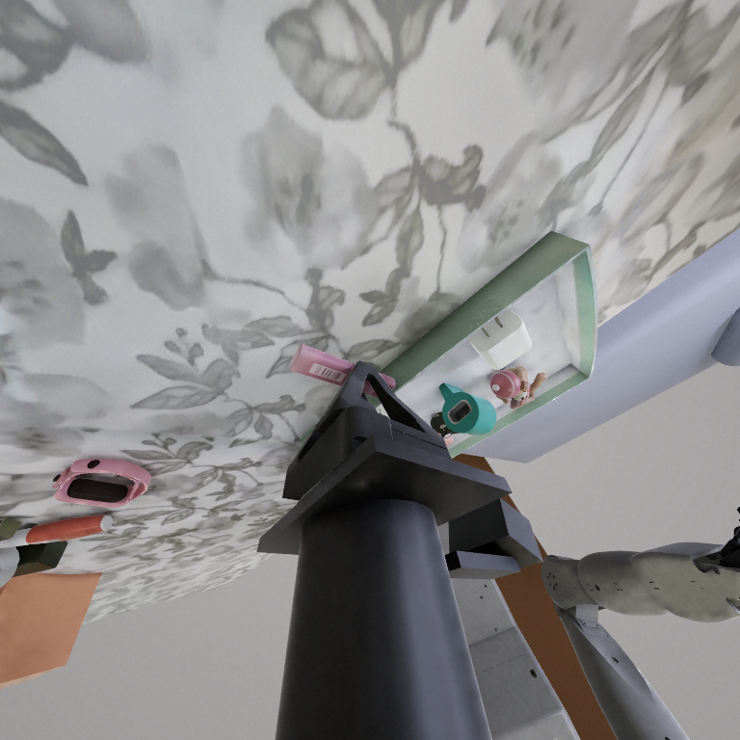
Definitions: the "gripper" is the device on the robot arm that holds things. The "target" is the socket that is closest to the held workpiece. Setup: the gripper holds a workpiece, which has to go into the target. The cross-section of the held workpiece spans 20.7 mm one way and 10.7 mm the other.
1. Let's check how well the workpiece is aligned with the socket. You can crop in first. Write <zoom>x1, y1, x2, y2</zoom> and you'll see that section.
<zoom>300, 240, 550, 490</zoom>
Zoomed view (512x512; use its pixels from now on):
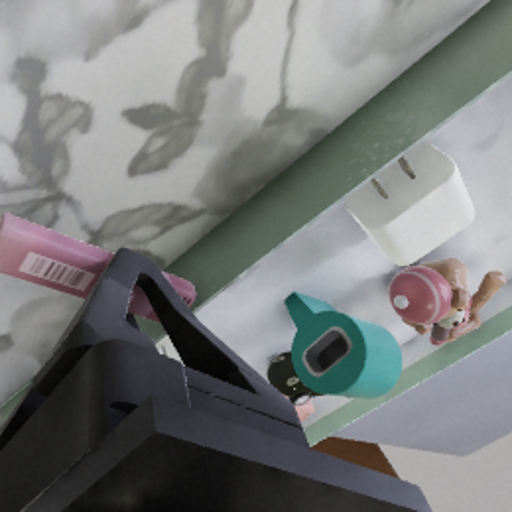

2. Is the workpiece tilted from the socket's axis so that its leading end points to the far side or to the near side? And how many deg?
5 deg to the near side

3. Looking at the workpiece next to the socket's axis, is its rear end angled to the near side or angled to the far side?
far side

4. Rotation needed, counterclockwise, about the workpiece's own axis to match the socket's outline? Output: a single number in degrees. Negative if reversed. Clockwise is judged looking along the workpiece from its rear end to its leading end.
2

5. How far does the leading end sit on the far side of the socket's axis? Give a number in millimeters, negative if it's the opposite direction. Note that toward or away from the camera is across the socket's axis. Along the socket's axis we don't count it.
8.5
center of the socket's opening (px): (326, 351)
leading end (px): (182, 304)
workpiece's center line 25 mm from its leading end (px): (131, 287)
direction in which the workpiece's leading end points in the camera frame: [0.81, 0.31, 0.49]
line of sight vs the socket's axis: 32 deg
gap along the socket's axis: 91.0 mm
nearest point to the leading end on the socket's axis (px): (193, 323)
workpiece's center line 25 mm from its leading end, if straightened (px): (132, 293)
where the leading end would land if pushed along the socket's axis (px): (313, 336)
